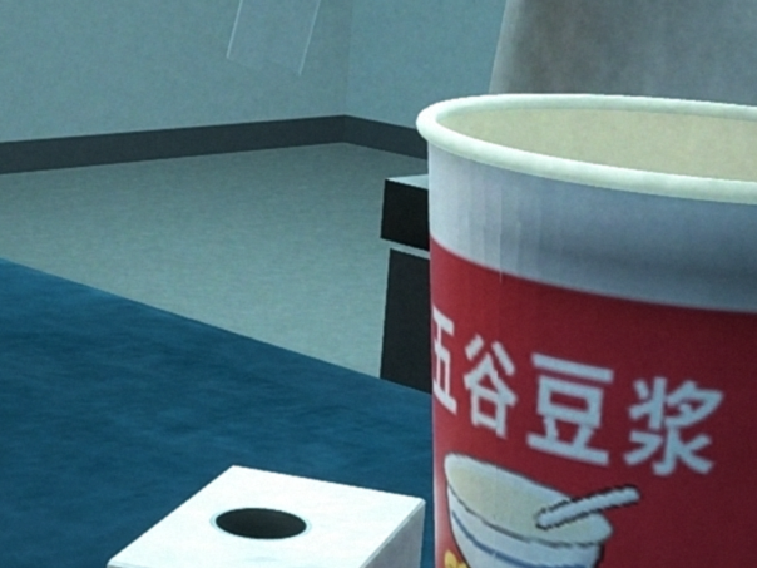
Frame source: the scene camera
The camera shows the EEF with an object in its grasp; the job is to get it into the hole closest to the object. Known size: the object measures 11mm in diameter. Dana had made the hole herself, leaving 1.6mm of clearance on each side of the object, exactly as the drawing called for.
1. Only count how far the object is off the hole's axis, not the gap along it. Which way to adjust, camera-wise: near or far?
Far.
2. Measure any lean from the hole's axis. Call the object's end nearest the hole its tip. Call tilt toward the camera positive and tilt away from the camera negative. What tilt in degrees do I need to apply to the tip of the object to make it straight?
+2.5°
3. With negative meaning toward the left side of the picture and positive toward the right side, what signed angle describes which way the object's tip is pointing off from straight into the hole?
-11.1°
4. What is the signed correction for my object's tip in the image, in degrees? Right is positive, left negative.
11.1°
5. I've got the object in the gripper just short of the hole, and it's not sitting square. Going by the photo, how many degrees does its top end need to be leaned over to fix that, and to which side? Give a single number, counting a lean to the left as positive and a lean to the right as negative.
11.1°
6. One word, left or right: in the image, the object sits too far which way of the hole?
left
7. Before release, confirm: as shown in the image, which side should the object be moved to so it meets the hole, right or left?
Right
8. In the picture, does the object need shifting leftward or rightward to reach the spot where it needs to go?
It needs shifting rightward.
